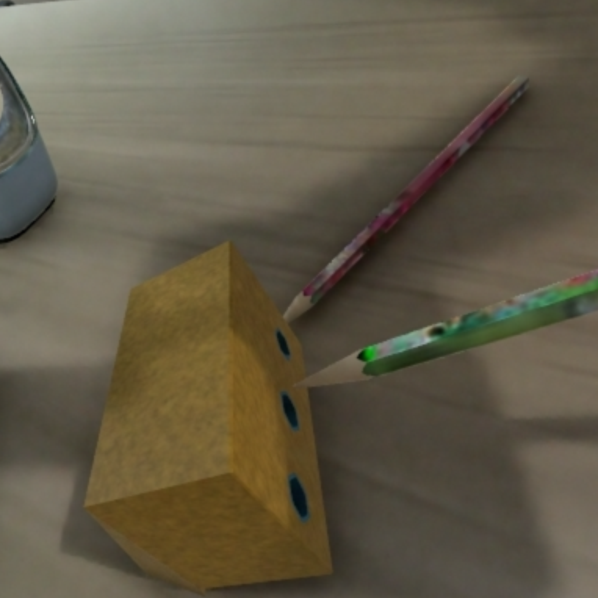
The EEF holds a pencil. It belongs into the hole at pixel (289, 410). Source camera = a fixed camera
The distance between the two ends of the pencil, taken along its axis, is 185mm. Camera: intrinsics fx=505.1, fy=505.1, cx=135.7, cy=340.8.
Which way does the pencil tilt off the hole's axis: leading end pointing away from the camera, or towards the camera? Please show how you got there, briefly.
If it were straight, the pencil would be seen about 75° from end-on
It's seen about 65° from end-on
Its rear end leans 75 - 65 = 10° towards the camera, so its leading end points away from the camera
Answer: Away
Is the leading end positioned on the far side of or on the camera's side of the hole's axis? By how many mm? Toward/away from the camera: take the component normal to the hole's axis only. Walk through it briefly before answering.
Leading end at (294, 386), hole at (289, 410)
Gap along the axis ≈ 5.3 mm
Pushed straight in, it lands at (274, 393)
Its miss has a component of 8.4 px towards the camera
Scale that way ≈ 1.12 px/mm
Offset = 8.4 / 1.12 = 7.5 mm
Answer: Camera's side, 7.5 mm
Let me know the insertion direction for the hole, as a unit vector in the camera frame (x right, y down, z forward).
[-0.80, 0.34, 0.49]
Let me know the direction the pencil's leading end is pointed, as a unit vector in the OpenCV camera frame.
[-0.70, 0.34, 0.63]
